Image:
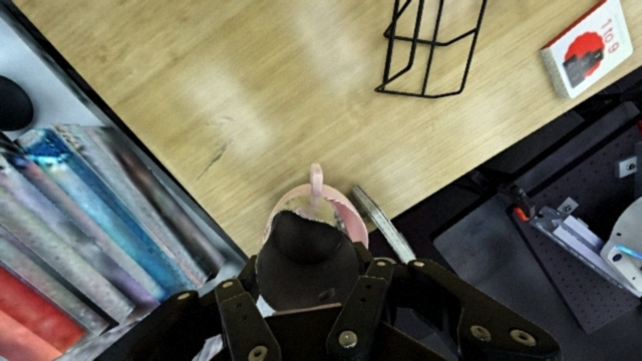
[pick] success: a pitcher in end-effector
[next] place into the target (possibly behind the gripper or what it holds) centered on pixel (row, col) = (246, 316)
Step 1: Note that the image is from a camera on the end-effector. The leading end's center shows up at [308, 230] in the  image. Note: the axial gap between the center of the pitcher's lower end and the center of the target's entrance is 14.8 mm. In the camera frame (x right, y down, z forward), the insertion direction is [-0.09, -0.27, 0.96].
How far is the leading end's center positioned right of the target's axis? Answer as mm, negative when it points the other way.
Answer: -8

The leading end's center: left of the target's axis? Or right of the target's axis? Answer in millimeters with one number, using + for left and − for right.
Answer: 8
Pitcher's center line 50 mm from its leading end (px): [308, 249]
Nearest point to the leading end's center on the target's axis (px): [317, 254]

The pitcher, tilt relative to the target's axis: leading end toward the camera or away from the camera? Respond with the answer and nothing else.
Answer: Away

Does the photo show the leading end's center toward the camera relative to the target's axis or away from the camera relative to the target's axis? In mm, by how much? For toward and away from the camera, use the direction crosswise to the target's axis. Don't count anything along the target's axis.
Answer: Toward, 31 mm

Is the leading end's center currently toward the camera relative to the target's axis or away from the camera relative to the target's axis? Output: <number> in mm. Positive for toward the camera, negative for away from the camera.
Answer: 31
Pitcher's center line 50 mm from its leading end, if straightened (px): [309, 260]
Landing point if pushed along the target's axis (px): [307, 223]
